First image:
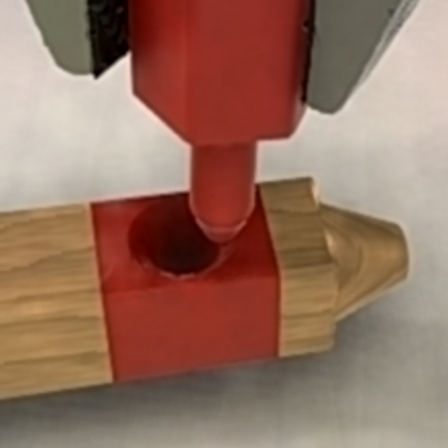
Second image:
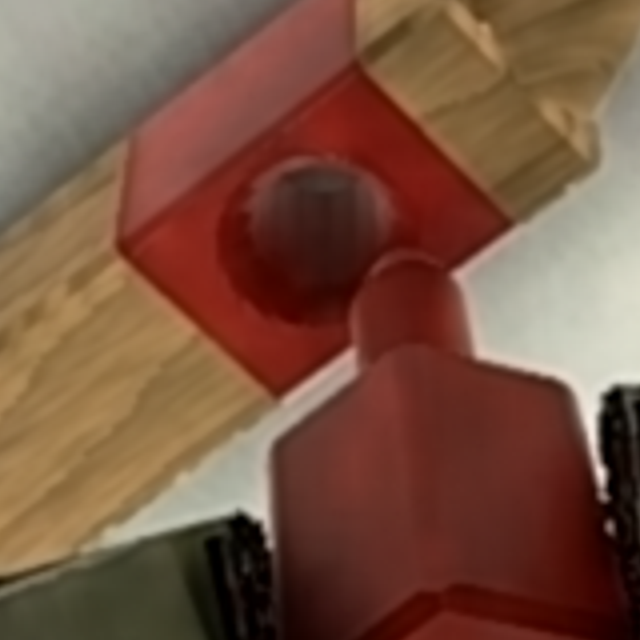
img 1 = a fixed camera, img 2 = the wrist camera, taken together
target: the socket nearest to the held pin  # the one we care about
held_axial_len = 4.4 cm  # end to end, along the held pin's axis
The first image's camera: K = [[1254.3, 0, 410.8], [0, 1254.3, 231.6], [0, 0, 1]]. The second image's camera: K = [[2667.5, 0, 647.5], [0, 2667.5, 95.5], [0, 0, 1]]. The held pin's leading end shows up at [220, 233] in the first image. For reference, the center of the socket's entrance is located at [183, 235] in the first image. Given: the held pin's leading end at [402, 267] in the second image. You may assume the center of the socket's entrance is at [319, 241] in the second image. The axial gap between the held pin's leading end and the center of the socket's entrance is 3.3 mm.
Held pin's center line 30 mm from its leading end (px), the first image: [229, 27]
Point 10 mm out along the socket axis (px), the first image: [179, 174]
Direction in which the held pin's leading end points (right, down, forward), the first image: [-0.14, 0.65, 0.74]
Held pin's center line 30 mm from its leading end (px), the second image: [448, 568]
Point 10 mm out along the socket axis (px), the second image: [317, 327]
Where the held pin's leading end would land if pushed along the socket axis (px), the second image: [401, 240]
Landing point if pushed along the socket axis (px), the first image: [220, 252]
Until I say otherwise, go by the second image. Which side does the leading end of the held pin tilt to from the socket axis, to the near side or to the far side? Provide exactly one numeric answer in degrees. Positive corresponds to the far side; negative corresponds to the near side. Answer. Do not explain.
0
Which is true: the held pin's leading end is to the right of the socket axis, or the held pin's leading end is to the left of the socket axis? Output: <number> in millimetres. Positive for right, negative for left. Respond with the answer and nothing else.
5.1
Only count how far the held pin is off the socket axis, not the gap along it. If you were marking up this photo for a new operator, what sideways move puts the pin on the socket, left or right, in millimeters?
Left, 5.1 mm
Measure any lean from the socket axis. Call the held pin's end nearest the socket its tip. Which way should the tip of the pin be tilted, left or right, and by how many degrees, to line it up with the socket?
Right, 4 degrees
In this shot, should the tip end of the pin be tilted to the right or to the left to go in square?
It should be tilted to the right.
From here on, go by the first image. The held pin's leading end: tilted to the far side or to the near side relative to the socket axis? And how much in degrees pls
Far side, 2 deg
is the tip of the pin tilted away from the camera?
yes
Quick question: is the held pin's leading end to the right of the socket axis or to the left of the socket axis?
Right
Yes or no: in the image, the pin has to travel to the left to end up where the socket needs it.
Yes
